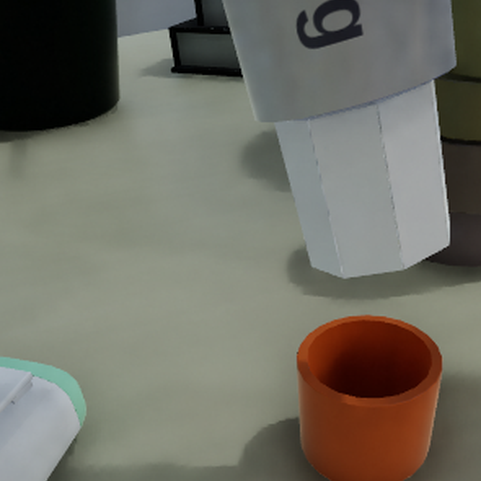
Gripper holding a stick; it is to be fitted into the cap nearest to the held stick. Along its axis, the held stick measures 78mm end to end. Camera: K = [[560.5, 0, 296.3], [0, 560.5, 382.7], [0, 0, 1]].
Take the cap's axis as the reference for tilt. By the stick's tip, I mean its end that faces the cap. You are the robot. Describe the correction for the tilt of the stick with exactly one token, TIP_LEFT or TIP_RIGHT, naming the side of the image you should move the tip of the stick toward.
TIP_LEFT
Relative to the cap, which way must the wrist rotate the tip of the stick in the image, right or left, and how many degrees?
Left, 13 degrees
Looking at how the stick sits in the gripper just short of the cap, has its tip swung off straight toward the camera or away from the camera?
Its tip has swung 6° toward the camera.
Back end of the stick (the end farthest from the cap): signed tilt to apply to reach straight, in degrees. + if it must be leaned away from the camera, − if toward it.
-6°
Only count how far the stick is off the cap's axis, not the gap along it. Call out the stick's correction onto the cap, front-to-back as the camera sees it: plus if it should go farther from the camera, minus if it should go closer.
+4.6 mm
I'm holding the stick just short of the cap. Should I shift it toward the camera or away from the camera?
I should shift it away from the camera.
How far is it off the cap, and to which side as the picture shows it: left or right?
0.6 mm to the right
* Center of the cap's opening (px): [368, 356]
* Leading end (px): [380, 245]
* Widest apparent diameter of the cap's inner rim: 126 px
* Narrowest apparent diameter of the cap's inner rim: 78 px
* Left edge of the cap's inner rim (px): [306, 352]
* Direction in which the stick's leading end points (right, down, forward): [0.25, 0.80, 0.54]
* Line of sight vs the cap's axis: 51°
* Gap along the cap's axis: 20.5 mm
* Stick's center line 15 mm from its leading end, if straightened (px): [389, 107]
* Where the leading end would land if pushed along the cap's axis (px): [372, 376]
